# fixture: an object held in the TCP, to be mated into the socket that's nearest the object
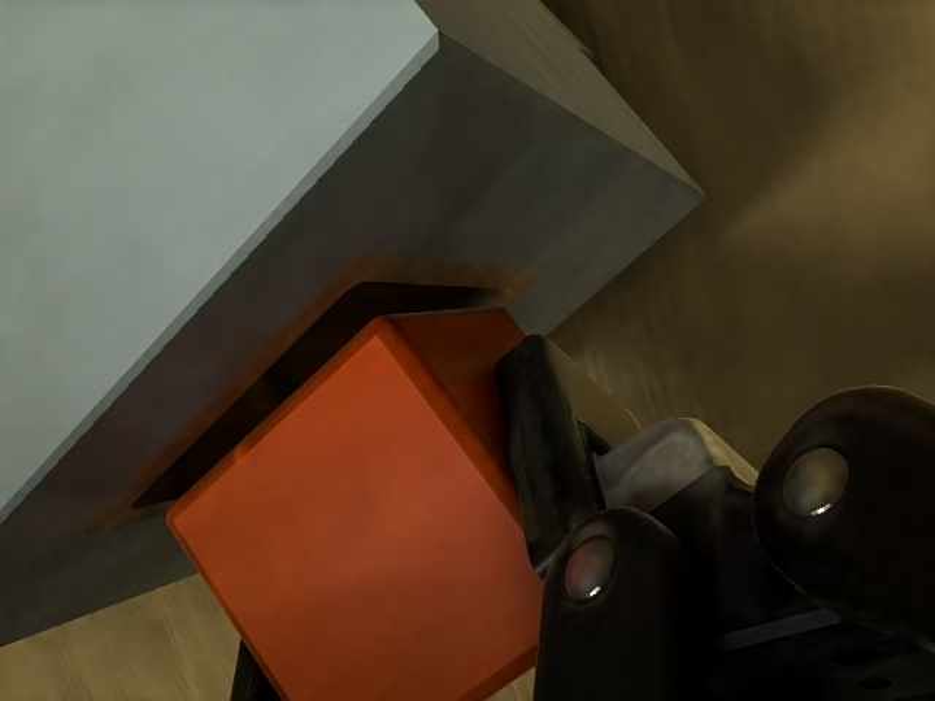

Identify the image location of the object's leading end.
(345, 396)
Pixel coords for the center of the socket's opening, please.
(339, 390)
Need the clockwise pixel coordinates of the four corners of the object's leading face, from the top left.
(154, 513), (377, 306), (502, 300), (324, 455)
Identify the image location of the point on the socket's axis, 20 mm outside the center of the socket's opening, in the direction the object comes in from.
(424, 514)
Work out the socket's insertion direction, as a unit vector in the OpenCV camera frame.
[-0.58, -0.78, 0.24]
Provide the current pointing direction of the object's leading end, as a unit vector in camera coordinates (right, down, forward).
[-0.59, -0.78, 0.18]
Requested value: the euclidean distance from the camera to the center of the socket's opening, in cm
12.1 cm
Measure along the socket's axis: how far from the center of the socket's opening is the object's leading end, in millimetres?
1.3 mm
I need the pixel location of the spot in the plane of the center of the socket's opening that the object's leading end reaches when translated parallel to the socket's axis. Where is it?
(340, 389)
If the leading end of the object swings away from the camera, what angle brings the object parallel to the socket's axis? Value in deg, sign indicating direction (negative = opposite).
4
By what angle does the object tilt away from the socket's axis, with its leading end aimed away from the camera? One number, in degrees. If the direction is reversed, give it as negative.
-4
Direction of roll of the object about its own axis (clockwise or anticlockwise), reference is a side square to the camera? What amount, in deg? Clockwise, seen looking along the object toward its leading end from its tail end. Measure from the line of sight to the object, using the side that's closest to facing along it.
anticlockwise, 28°
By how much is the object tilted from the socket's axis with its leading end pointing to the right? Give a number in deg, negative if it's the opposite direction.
-1
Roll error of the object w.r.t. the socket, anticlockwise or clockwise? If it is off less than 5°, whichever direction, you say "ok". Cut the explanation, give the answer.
ok
